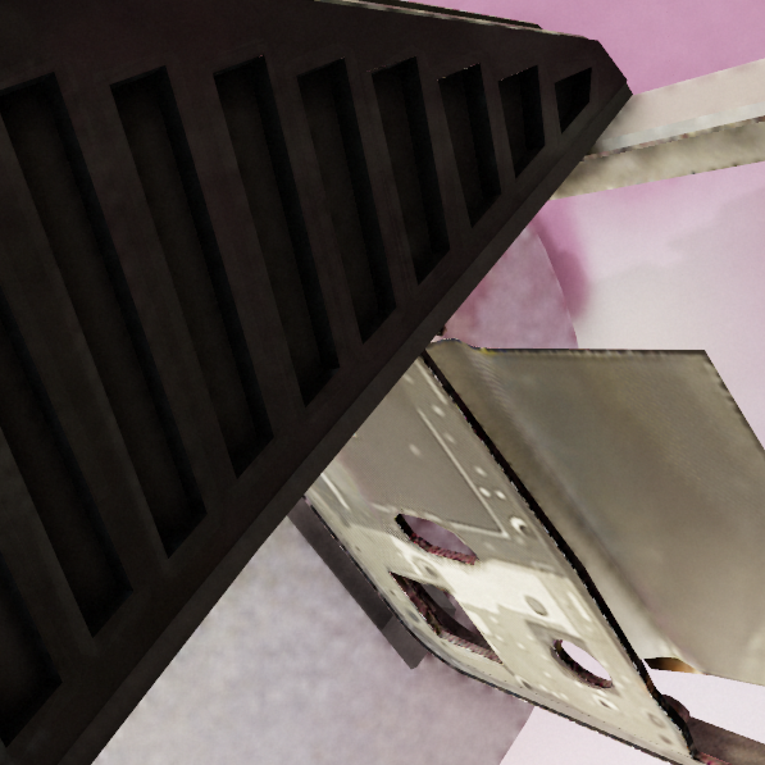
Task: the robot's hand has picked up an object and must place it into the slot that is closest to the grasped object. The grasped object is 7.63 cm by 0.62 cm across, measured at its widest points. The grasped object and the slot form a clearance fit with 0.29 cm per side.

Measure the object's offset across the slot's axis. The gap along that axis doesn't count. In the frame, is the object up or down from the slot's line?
It's down from the line in the frame.

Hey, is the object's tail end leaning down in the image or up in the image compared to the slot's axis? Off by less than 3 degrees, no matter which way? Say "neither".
down

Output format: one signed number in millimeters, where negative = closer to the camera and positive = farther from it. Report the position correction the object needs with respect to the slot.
-2.1

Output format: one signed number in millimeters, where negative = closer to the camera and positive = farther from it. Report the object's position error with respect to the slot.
2.1

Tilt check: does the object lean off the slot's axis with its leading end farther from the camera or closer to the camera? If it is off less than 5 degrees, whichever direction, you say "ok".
ok

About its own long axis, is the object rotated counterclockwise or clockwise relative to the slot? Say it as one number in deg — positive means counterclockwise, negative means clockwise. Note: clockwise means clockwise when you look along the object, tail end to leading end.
1

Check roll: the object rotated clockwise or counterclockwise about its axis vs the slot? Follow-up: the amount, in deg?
counterclockwise, 1 degree

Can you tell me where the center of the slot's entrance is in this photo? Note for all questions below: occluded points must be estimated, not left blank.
[275, 438]

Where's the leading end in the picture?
[298, 461]

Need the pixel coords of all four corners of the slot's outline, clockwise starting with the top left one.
[57, 231], [123, 179], [457, 610], [413, 672]

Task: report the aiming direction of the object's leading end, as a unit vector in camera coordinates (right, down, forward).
[-0.50, 0.03, 0.87]

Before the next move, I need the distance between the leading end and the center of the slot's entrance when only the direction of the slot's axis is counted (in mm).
2.7 mm

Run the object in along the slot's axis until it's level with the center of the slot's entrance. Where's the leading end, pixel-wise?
[288, 461]

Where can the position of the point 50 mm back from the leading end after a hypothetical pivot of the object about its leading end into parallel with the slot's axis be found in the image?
[566, 457]

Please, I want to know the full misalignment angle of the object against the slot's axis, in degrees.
6 degrees
